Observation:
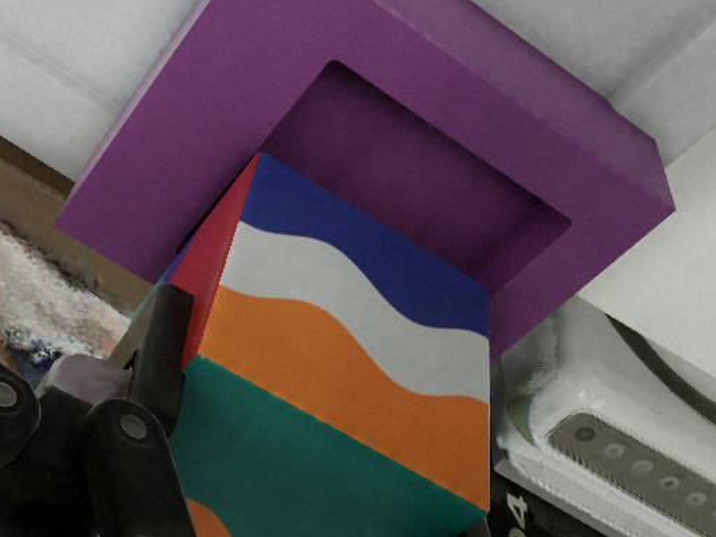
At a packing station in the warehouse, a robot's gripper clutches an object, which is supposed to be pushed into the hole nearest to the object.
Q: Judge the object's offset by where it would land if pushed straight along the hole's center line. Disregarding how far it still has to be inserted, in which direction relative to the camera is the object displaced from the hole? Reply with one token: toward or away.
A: away

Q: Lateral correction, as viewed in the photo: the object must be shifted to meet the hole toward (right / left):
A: Right

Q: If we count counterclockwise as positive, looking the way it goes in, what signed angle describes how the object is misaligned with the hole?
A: 2°

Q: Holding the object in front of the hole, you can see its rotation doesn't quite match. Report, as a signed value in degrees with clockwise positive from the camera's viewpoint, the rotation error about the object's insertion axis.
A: -2 degrees
